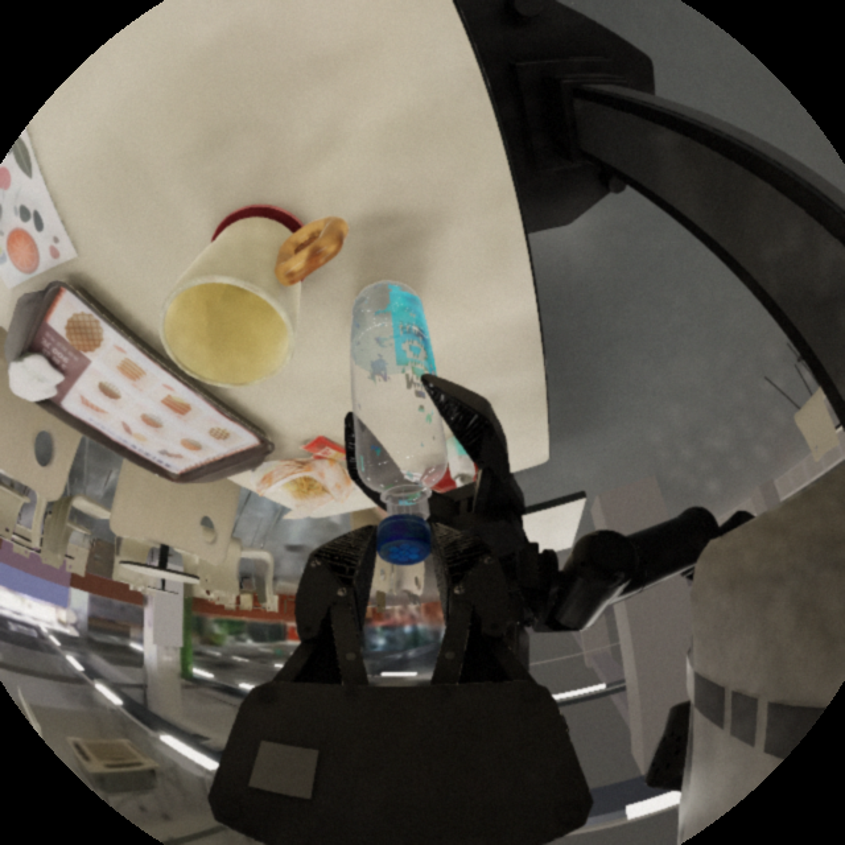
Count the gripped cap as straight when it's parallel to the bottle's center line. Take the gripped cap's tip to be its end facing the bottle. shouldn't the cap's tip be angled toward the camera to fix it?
yes
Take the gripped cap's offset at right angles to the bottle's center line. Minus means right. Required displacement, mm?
-3.7 mm
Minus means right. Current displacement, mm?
3.7 mm
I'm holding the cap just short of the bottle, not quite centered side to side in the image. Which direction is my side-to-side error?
Leftward.
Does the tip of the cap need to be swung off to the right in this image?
No.
